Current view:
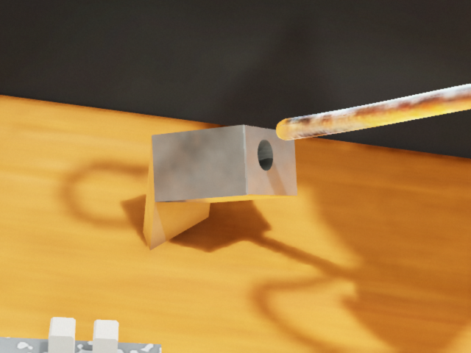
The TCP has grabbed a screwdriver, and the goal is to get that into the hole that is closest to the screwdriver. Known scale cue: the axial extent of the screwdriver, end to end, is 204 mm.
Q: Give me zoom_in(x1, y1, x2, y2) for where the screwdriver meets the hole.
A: zoom_in(140, 30, 320, 210)
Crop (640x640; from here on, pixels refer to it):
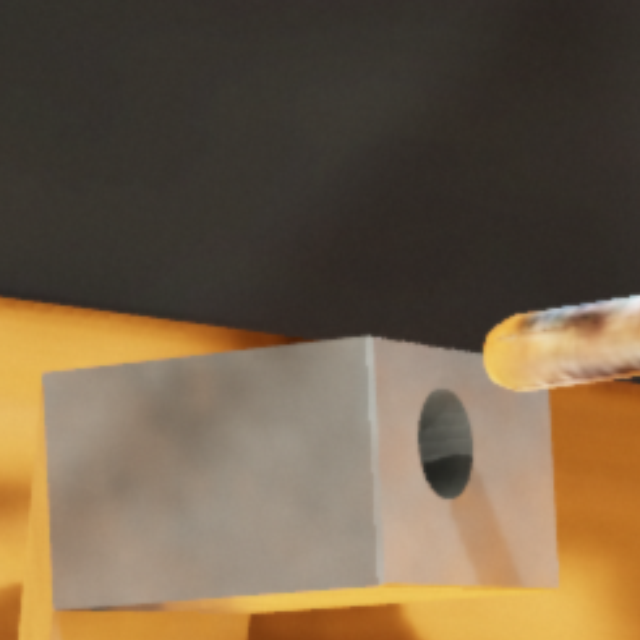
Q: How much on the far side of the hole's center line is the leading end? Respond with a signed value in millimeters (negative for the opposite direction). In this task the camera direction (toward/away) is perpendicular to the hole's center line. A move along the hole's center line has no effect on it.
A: -7.0
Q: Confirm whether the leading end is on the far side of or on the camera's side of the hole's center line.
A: Camera's side
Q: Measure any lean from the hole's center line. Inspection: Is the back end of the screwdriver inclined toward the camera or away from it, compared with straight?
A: The back end is inclined 11° toward the camera.
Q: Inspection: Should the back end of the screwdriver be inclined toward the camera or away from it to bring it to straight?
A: The back end should be inclined 11° away from the camera.
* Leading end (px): (500, 356)
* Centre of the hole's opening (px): (445, 443)
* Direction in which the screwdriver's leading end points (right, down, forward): [-0.76, 0.07, 0.64]
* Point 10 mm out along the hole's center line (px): (546, 434)
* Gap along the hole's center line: 9.8 mm
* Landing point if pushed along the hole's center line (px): (400, 367)
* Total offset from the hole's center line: 10.0 mm
